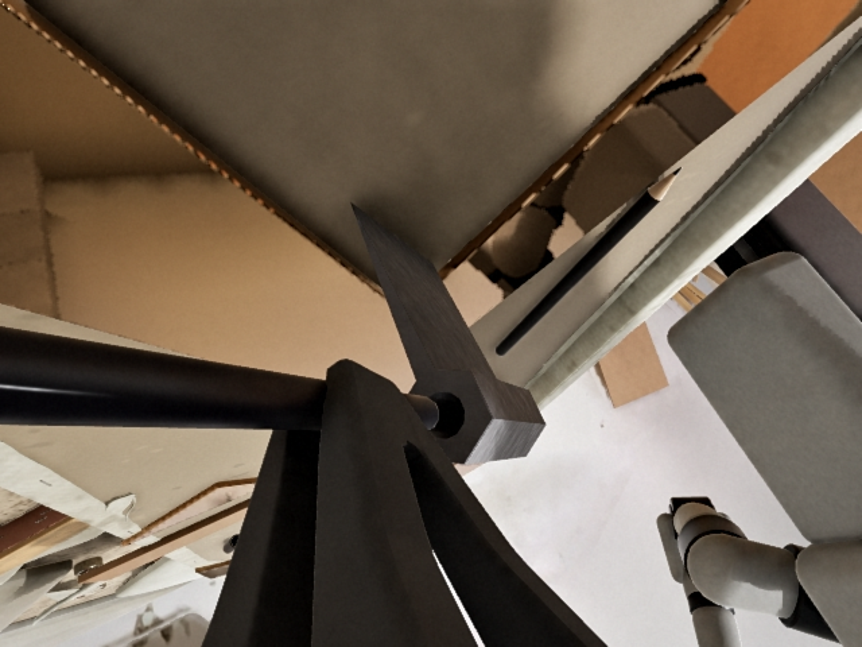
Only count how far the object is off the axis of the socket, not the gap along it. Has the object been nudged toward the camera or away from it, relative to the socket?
Toward it
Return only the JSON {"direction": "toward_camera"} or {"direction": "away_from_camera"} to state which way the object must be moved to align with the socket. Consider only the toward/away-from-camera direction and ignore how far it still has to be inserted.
{"direction": "away_from_camera"}
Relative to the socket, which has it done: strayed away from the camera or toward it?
toward
